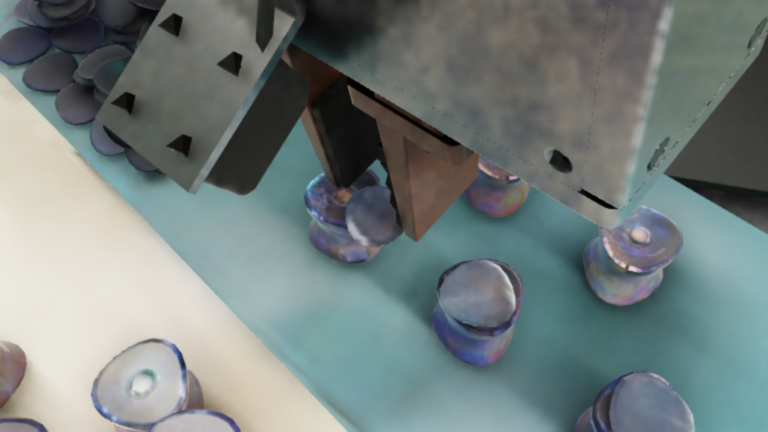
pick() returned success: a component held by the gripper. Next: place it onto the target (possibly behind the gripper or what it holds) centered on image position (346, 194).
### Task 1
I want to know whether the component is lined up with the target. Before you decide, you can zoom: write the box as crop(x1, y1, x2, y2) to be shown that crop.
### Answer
crop(280, 100, 530, 350)
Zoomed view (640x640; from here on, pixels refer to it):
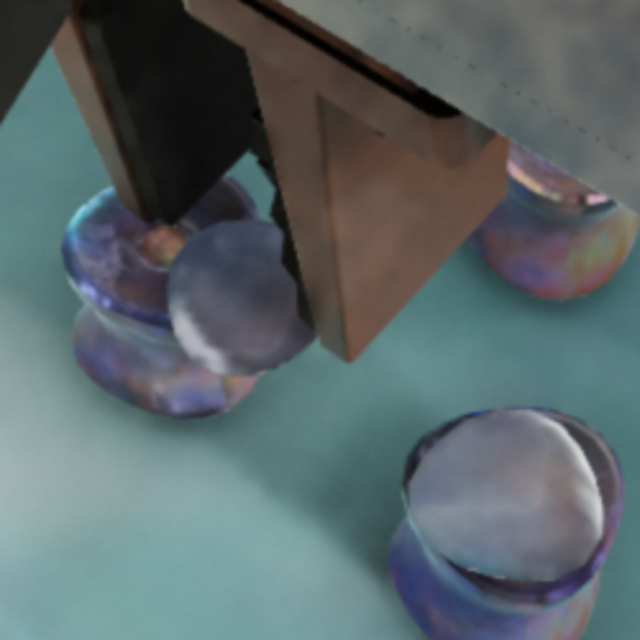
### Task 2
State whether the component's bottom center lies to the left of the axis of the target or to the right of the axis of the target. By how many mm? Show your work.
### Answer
Bottom at [253, 297], target at [169, 241]
Gap along the axis ≈ 2.5 mm
Pushed straight on, it lands at [253, 309]
Its miss has a component of 82.3 px right
Scale that way ≈ 8.93 px/mm
Offset = 82.3 / 8.93 = 9.2 mm
Answer: 9.2 mm right
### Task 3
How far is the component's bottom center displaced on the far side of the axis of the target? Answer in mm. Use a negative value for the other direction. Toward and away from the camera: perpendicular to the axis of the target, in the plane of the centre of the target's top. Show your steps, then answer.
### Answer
Bottom at [253, 297], target at [169, 241]
Gap along the axis ≈ 2.5 mm
Pushed straight on, it lands at [253, 309]
Its miss has a component of 71.7 px to the near side
Scale that way ≈ 7.37 px/mm
Offset = 71.7 / 7.37 = 9.7 mm
Answer: -9.7
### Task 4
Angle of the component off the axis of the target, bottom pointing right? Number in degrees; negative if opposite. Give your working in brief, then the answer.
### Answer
Bottom at [253, 297]
10 mm back along its center line: [239, 247]
If it were straight, that would be at [253, 244]
The difference has a component of 14.3 px left
At about 9.51 px/mm, that's 14.3 / 9.51 = 1.5 mm
Its rear end leans asin(1.5 / 10) = 9° that way, so its bottom points right
Answer: 9
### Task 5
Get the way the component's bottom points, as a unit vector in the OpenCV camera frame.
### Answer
[0.14, 0.52, 0.84]
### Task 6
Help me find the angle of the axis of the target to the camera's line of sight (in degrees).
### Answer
35
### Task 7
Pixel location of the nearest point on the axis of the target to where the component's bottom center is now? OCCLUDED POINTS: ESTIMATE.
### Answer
[168, 228]
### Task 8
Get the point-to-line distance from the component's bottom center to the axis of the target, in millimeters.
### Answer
13.4
